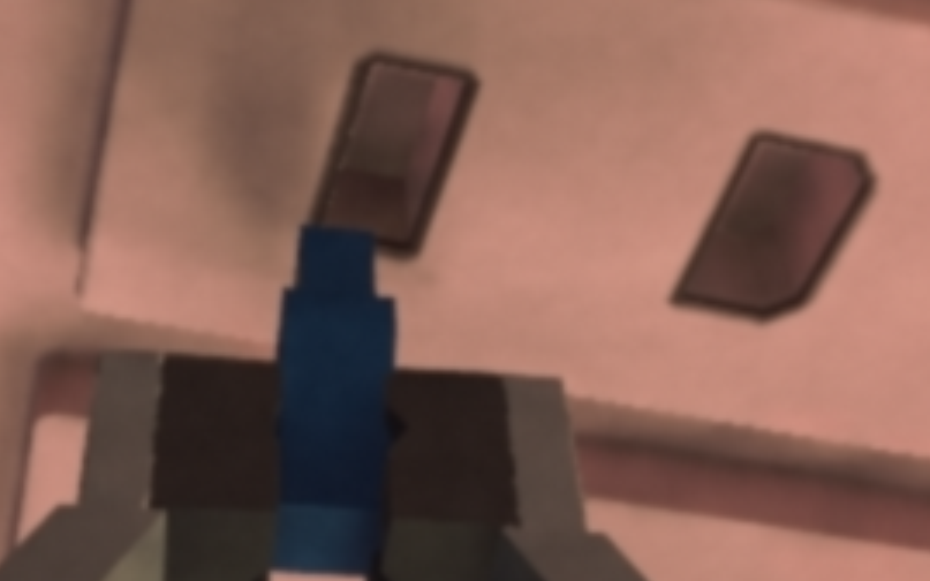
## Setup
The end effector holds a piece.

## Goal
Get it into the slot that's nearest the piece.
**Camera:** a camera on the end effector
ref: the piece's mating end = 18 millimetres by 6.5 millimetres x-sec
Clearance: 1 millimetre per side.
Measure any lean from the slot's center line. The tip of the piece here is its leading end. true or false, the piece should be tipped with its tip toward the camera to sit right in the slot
false
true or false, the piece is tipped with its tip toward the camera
true
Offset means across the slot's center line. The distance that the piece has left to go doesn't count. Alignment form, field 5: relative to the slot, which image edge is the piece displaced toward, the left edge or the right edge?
Left edge
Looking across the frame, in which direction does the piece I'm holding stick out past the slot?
To the left.
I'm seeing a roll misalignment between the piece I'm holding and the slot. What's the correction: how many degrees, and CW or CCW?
8° CW
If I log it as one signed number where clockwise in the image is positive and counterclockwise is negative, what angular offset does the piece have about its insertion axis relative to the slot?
-8°
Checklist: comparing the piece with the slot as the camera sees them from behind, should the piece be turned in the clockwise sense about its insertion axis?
Yes
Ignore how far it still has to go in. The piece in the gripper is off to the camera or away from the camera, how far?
Away from the camera, 9 mm.
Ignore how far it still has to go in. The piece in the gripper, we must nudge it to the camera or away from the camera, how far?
To the camera, 9 mm.
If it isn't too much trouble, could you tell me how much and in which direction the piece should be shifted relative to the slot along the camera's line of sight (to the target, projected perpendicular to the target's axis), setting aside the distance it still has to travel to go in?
9 mm toward the camera
